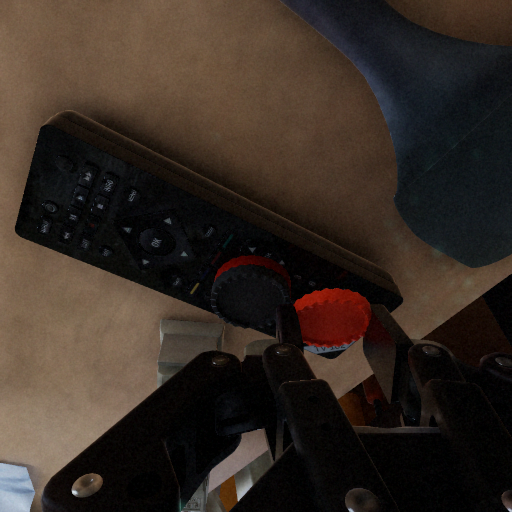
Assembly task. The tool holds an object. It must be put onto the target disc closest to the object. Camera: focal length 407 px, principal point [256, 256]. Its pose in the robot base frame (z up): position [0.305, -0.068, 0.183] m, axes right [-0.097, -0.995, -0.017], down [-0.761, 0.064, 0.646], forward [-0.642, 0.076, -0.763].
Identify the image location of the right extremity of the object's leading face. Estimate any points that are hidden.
[370, 310]
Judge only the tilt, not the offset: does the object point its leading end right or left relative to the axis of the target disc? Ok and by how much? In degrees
0°
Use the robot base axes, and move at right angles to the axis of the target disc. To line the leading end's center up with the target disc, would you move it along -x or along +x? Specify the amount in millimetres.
4.1 mm +x
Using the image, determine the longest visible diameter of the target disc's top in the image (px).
80
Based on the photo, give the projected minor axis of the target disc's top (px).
55
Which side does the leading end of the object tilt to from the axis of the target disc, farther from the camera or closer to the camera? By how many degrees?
6° closer
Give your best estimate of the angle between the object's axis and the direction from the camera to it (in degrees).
55
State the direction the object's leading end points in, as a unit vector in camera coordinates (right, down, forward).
[0.00, -0.73, 0.69]
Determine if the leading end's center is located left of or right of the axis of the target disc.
Right
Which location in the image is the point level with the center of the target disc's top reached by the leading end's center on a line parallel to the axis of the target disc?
[328, 306]
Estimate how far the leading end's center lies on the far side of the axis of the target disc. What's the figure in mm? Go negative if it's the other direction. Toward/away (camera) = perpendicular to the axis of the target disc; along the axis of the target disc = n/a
4.0
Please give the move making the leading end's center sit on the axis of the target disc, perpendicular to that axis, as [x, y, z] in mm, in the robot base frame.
[4.1, 31.8, 0.0]
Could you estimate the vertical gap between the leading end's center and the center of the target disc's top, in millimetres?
3.6
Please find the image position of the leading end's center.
[329, 312]
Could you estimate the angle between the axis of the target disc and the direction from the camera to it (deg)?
47
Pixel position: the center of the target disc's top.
[250, 303]
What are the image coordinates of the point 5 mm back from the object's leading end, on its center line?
[330, 323]
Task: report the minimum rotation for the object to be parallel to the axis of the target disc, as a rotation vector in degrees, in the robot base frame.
[0, 6, 0]
